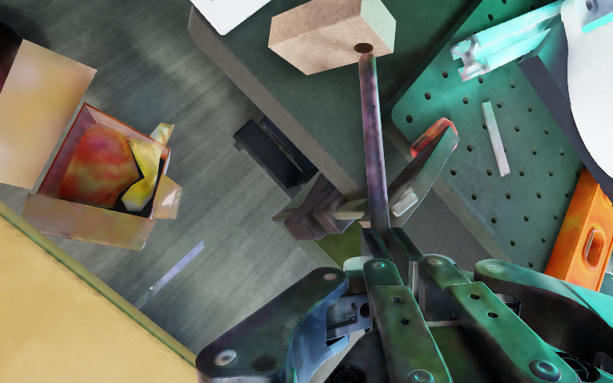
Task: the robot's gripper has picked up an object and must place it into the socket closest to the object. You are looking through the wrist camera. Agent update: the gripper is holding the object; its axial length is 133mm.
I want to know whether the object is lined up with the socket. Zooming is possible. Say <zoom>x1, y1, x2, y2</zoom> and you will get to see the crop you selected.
<zoom>310, 30, 410, 130</zoom>
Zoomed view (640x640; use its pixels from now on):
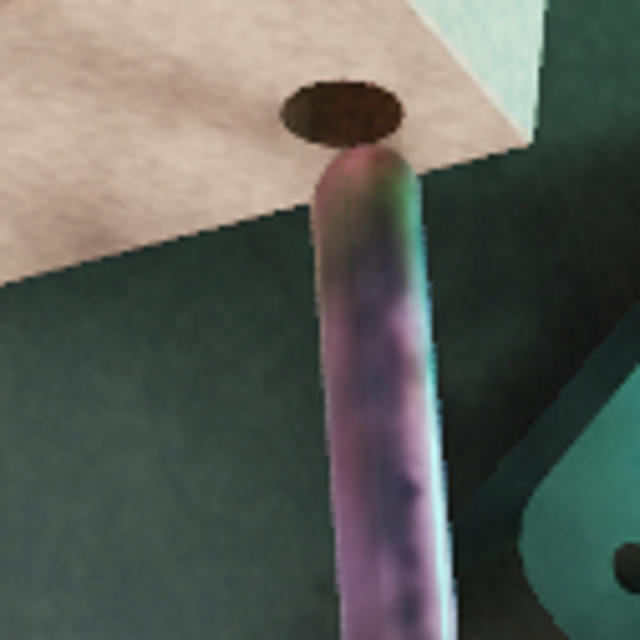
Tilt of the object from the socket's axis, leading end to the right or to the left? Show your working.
Leading end at [363, 169]
30 mm back along its center line: [388, 488]
If it were straight, that would be at [331, 499]
The difference has a component of 55.5 px to the right
At about 12.0 px/mm, that's 55.5 / 12.0 = 4.6 mm
Its back end leans asin(4.6 / 30) = 9° that way, so its leading end points to the left
Final answer: left
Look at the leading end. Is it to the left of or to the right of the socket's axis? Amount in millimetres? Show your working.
Leading end at [363, 169], socket at [342, 114]
Gap along the axis ≈ 2.3 mm
Pushed straight in, it lands at [366, 144]
Its miss has a component of 26.7 px to the right
Scale that way ≈ 11.74 px/mm
Offset = 26.7 / 11.74 = 2.3 mm
Final answer: 2.3 mm right
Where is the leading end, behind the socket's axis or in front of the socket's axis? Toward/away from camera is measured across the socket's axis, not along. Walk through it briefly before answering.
Leading end at [363, 169], socket at [342, 114]
Gap along the axis ≈ 2.3 mm
Pushed straight in, it lands at [366, 144]
Its miss has a component of 28.8 px away from the viewer
Scale that way ≈ 6.51 px/mm
Offset = 28.8 / 6.51 = 4.4 mm
Final answer: behind
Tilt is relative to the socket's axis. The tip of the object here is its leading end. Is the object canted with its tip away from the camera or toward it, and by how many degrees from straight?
Tip away from the camera, 4°
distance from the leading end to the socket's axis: 5.0 mm
